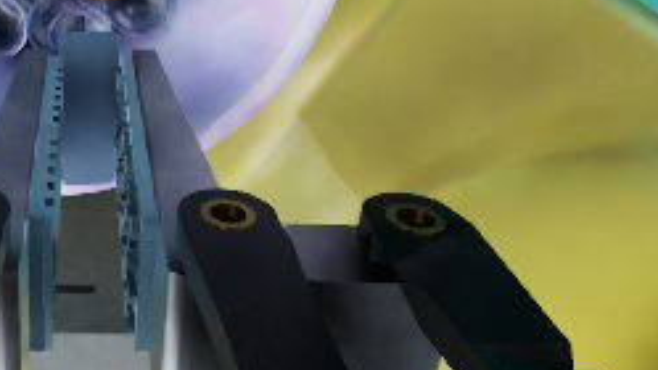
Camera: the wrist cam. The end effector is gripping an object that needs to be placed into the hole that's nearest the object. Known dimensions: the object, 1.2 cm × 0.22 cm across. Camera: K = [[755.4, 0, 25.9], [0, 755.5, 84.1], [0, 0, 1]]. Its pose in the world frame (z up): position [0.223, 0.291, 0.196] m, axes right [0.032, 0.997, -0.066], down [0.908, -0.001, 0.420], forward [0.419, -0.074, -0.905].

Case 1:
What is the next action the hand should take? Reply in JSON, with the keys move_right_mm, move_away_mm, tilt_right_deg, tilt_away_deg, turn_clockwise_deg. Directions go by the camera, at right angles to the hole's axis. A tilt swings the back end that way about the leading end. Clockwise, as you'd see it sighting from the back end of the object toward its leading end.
{"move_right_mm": -3.3, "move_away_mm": 7.0, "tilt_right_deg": 1, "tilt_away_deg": 0, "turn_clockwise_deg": 6}

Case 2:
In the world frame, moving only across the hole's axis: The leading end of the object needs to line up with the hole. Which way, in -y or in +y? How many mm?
-y, 3.2 mm

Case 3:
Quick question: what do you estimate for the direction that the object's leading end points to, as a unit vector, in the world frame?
[1.00, -0.01, 0.00]

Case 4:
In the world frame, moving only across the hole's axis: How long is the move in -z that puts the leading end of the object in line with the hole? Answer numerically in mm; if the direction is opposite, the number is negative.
7.0

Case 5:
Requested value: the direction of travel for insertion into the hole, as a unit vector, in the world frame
[1.00, -0.03, 0.00]

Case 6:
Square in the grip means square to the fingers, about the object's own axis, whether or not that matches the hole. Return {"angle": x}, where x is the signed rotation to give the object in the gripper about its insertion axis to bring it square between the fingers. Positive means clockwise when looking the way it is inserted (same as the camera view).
{"angle": 8}

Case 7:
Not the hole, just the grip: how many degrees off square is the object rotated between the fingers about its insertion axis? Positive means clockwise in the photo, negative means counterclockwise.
-8°
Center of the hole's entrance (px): (68, 288)
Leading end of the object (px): (87, 183)
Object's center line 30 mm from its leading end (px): (89, 54)
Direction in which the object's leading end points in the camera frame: [0.02, 0.91, 0.42]
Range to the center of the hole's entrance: 19.0 cm
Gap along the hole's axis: 34.5 mm
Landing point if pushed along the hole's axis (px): (82, 309)
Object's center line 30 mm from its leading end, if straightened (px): (92, 54)
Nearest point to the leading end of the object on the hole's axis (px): (72, 166)
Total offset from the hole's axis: 7.7 mm
